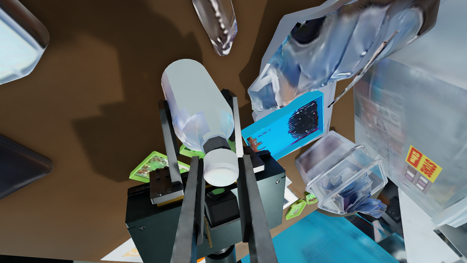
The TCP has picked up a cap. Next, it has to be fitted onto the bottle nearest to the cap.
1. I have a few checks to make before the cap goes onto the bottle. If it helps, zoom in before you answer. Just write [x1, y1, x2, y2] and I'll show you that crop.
[180, 110, 280, 210]
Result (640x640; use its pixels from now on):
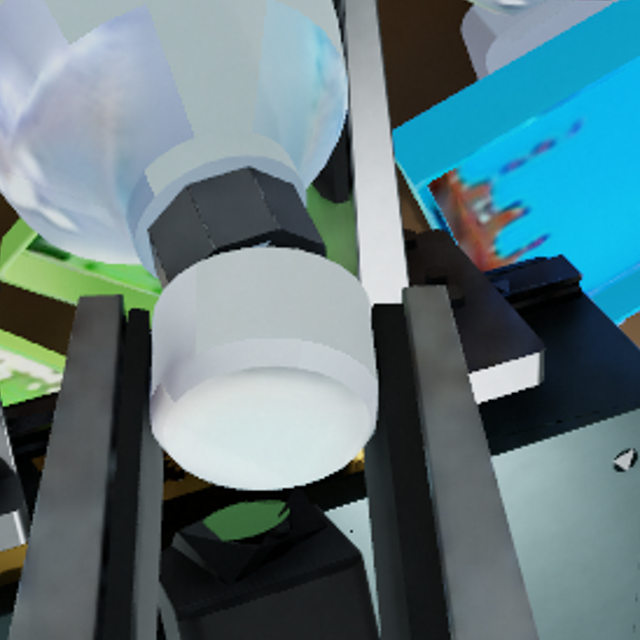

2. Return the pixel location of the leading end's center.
[263, 323]

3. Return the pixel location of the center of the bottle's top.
[253, 290]

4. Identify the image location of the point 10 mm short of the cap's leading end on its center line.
[266, 405]

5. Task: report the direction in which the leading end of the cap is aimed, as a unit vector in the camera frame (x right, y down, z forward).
[-0.08, -0.67, 0.74]

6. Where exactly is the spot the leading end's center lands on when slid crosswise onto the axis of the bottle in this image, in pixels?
[264, 315]

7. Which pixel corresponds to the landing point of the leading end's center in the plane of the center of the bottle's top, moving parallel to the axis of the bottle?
[252, 298]

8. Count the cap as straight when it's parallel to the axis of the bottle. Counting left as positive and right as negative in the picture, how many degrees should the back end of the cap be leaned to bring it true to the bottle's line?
-17°

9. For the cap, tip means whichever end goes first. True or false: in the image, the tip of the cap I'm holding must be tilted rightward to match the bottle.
False

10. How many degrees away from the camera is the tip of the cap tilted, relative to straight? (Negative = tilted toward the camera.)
6°

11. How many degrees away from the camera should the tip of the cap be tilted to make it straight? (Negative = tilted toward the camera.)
-6°
